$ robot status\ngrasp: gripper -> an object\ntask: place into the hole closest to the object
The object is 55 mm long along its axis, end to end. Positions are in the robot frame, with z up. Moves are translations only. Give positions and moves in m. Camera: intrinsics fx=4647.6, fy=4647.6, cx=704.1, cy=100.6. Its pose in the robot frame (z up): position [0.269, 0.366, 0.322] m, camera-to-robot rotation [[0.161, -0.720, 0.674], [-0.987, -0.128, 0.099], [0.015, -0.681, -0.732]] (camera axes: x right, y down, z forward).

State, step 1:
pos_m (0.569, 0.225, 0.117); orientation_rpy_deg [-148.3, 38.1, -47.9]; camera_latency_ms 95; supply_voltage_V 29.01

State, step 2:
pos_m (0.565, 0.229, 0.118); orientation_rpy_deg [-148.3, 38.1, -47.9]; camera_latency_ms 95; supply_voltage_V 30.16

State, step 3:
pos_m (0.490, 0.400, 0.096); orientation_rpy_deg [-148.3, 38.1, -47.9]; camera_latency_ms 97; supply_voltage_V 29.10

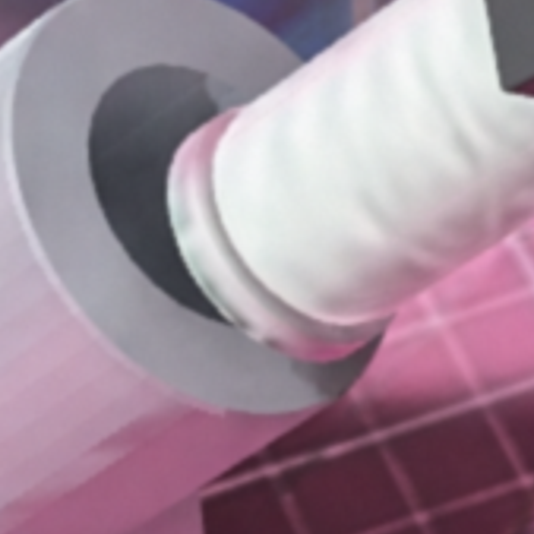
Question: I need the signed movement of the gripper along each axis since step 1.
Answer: (-0.079, 0.175, -0.021)
